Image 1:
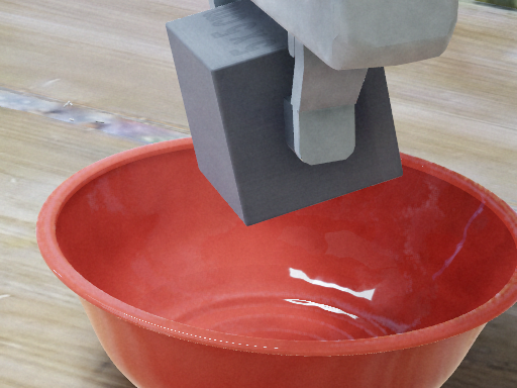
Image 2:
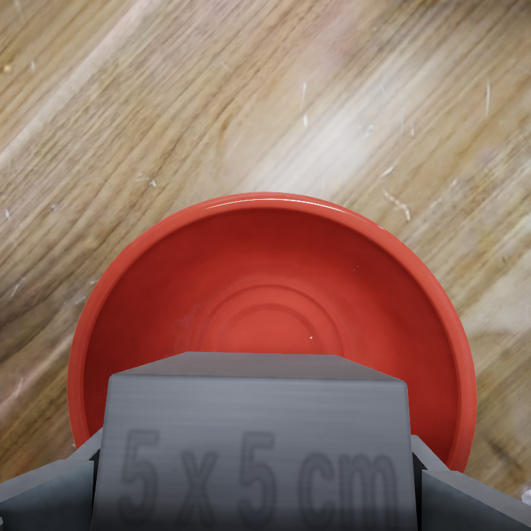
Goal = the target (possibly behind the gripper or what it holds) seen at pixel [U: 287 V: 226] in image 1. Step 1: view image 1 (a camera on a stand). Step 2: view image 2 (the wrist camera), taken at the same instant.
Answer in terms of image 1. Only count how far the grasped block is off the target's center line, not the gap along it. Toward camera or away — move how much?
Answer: 1.9 mm toward the camera.

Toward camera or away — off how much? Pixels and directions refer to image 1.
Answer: 1.9 mm away from the camera.

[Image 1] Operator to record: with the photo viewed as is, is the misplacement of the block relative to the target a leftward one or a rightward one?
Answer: Rightward

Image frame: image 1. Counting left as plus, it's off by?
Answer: -2.5 mm

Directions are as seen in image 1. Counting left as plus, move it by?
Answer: 2.5 mm

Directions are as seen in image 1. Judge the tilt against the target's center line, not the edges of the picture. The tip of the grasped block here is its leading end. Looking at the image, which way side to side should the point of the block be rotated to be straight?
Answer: Left

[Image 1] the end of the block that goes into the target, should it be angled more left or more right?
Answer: left

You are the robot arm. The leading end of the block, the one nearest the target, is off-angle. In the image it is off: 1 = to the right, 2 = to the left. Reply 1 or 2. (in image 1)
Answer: 1

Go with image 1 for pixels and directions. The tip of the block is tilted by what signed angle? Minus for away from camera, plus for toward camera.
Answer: -2°
